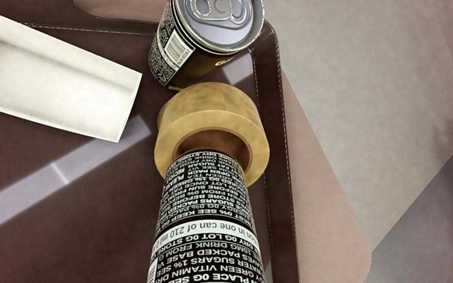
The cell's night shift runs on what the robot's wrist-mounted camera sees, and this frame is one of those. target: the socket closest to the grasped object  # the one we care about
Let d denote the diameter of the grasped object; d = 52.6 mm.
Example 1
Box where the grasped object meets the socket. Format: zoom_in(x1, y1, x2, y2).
zoom_in(120, 53, 350, 283)
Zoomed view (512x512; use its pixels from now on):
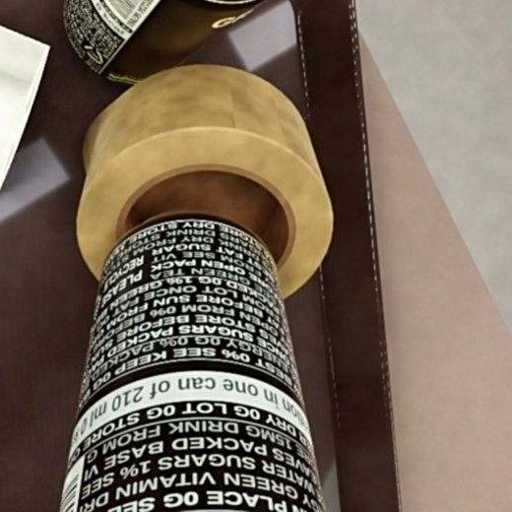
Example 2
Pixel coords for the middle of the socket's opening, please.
(207, 238)
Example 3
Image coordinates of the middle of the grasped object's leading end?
(189, 262)
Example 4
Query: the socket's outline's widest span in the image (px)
166
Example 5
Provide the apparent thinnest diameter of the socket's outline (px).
124
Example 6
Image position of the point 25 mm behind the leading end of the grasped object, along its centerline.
(190, 321)
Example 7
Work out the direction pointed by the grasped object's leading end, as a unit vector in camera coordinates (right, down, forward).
[-0.08, -0.57, 0.82]
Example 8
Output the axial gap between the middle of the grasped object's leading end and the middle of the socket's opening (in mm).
10.2
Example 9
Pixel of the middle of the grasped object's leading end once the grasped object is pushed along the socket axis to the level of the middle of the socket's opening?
(189, 240)
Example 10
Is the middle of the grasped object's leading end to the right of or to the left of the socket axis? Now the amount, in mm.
5.7 mm left
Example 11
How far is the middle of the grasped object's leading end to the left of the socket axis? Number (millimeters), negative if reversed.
5.7
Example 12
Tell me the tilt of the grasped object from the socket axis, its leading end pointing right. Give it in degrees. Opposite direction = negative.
-1
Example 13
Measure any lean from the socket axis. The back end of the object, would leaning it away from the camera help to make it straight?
Yes
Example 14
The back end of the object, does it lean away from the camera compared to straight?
No
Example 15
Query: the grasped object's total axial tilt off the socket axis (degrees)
3
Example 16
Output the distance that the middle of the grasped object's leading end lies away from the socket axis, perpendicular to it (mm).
5.8
